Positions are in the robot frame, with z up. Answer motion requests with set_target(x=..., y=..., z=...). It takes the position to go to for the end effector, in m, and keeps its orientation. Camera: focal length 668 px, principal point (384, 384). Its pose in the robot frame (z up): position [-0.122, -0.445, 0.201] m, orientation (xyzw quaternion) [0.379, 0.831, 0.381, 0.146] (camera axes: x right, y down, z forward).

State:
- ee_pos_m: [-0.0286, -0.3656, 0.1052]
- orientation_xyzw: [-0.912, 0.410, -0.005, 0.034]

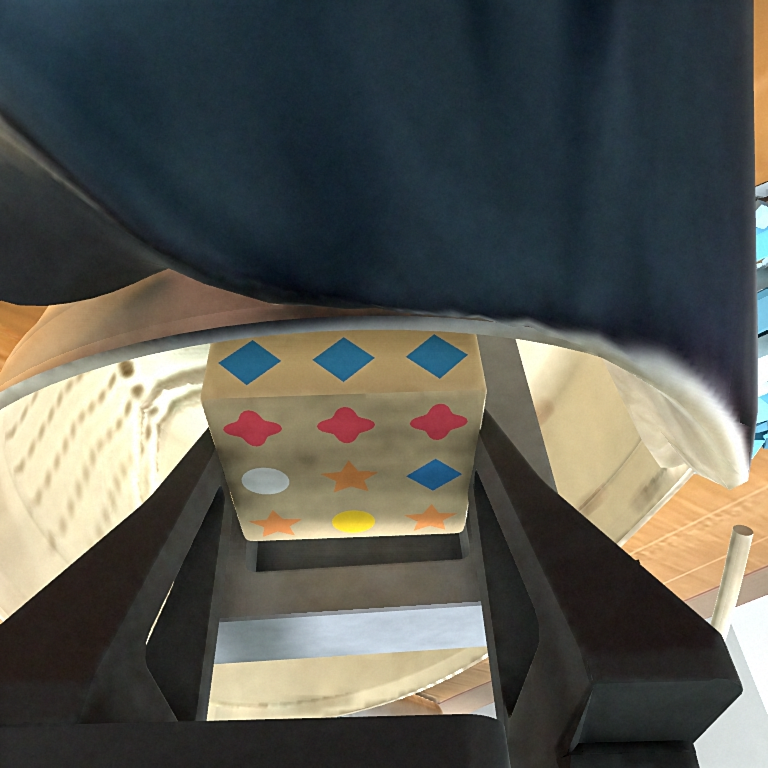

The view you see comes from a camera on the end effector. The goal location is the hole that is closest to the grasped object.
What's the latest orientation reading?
[-0.912, 0.410, -0.005, 0.034]

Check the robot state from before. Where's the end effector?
[-0.0286, -0.3656, 0.1052]

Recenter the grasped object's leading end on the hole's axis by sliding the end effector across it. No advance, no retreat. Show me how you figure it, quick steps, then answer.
Now at [-0.0286, -0.3656, 0.1052]
Move by [0.0000, 0.0000, 0.0031]
x: -0.0286 + 0.0000 = -0.0286
y: -0.3656 + 0.0000 = -0.3656
z: 0.1052 + 0.0031 = 0.1083
So: set_target(x=-0.0286, y=-0.3656, z=0.1083)
